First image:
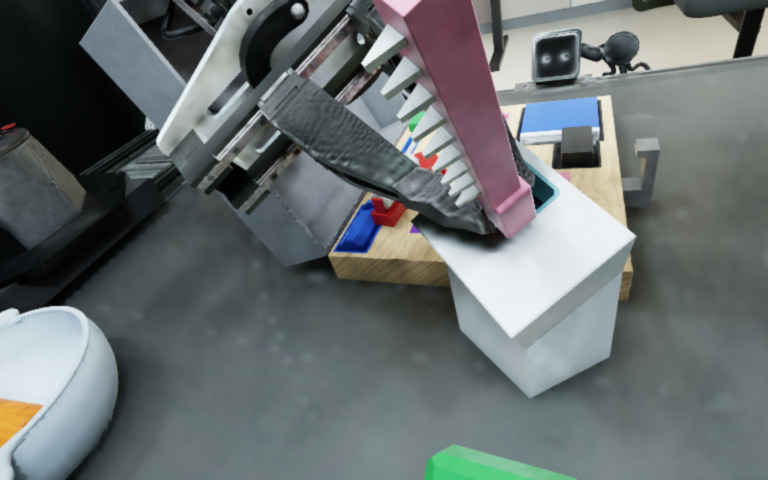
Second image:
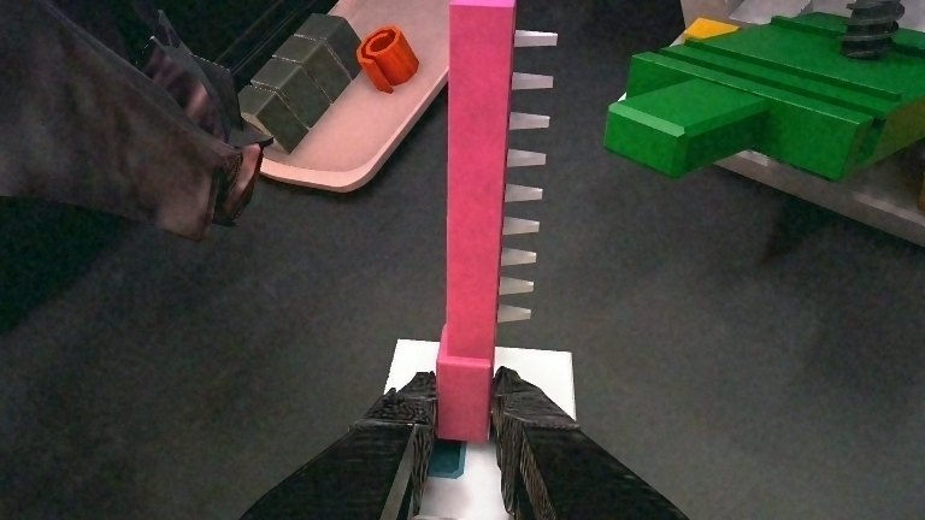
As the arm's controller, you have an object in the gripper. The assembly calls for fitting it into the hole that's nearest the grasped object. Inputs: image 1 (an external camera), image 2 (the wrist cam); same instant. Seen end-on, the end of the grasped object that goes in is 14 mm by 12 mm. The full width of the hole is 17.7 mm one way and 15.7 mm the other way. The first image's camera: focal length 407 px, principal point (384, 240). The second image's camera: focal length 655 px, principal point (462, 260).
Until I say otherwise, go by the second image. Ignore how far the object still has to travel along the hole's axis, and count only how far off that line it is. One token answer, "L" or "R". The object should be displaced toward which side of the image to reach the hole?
L

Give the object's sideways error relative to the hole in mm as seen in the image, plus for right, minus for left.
+9 mm

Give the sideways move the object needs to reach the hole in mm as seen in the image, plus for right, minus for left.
-9 mm

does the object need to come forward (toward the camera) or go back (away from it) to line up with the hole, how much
forward, 4 mm

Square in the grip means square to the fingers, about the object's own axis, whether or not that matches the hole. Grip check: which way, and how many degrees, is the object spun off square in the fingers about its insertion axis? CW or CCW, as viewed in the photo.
CW 5°

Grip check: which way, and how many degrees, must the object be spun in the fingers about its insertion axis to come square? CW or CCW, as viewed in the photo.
CCW 5°

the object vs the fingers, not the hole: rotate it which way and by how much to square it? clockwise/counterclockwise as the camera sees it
counterclockwise, 5°
